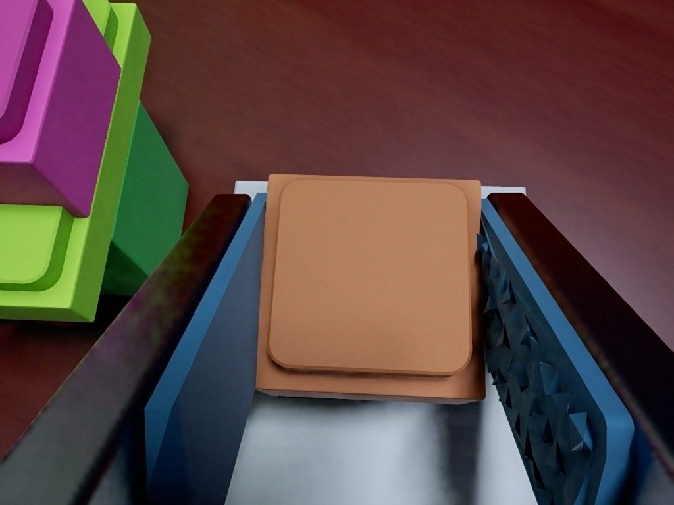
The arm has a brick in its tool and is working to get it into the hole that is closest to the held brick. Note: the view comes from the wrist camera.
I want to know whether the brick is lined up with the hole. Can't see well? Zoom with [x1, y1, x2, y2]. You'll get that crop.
[180, 165, 520, 505]
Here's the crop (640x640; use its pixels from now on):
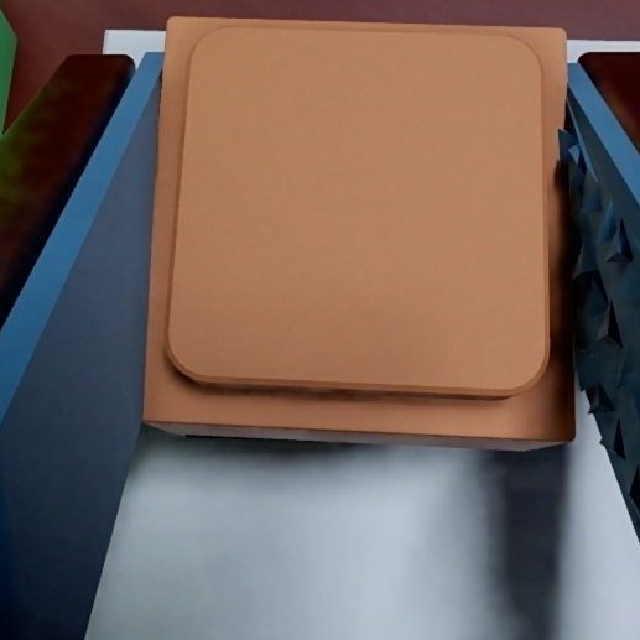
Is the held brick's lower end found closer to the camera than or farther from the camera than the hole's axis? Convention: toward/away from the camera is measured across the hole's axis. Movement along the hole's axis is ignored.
closer
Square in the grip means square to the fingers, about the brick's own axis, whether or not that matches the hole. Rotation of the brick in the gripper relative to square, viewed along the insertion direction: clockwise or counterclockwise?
Clockwise
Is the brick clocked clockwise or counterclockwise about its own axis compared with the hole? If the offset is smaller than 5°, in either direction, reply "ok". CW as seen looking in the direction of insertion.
ok
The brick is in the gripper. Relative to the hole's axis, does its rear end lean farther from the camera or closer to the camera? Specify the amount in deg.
5° closer
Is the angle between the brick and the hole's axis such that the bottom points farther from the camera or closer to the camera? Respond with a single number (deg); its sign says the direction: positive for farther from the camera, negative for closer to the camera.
5
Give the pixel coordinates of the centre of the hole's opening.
(356, 261)
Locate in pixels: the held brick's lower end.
(354, 265)
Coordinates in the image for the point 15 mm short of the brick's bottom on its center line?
(357, 227)
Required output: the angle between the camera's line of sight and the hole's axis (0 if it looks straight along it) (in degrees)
16
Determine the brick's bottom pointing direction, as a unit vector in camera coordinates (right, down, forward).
[0.04, 0.29, 0.96]
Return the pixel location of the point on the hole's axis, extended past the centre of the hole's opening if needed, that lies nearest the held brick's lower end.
(358, 241)
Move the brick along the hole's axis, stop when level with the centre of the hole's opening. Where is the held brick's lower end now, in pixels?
(352, 283)
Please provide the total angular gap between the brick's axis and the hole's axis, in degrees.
5
